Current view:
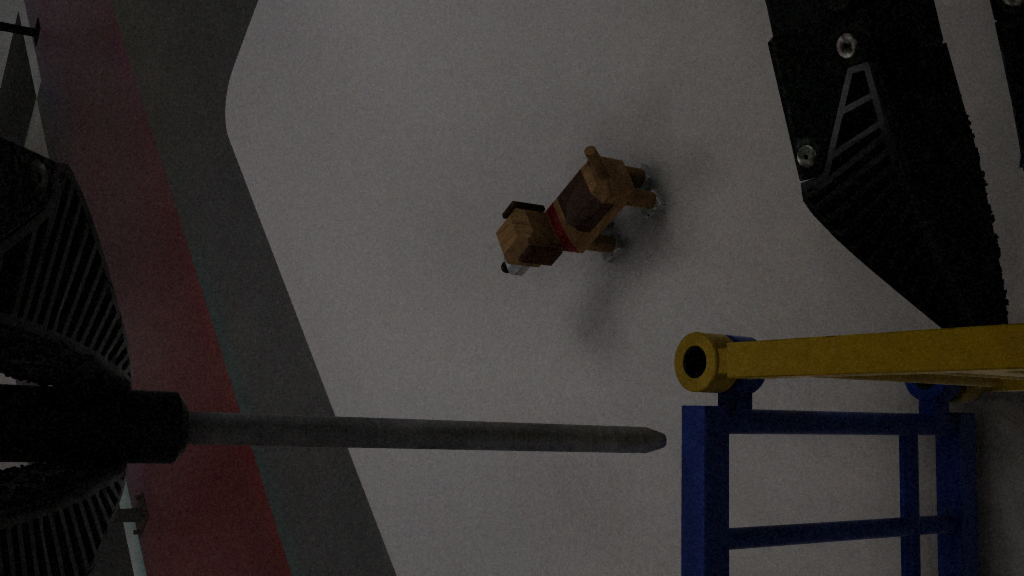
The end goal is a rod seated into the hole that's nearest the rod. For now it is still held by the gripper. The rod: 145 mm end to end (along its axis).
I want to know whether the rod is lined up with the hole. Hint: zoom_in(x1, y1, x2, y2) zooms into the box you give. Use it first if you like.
zoom_in(480, 246, 810, 576)
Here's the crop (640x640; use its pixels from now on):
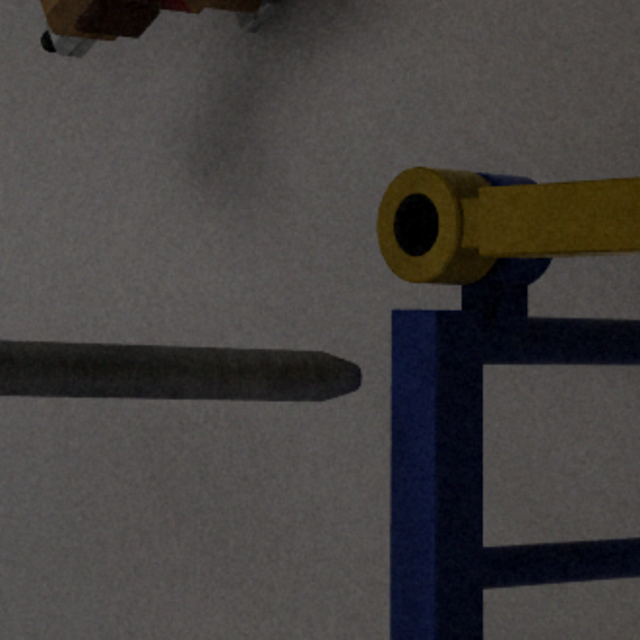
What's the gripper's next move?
Swing the rod's back end 5° to the near side, pivoting on its leading end. Move the rod 18.4 mm toward the top of the picture and 3.9 mm to the near side. Then push it straight in.
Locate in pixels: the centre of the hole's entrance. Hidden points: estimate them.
(415, 224)
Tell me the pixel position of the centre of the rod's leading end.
(352, 377)
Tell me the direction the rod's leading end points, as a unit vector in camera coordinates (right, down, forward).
[0.86, 0.09, 0.50]
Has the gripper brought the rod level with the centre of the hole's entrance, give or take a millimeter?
no
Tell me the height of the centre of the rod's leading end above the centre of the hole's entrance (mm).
6.2 mm
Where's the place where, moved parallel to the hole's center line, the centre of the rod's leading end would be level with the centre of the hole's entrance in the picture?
(390, 377)
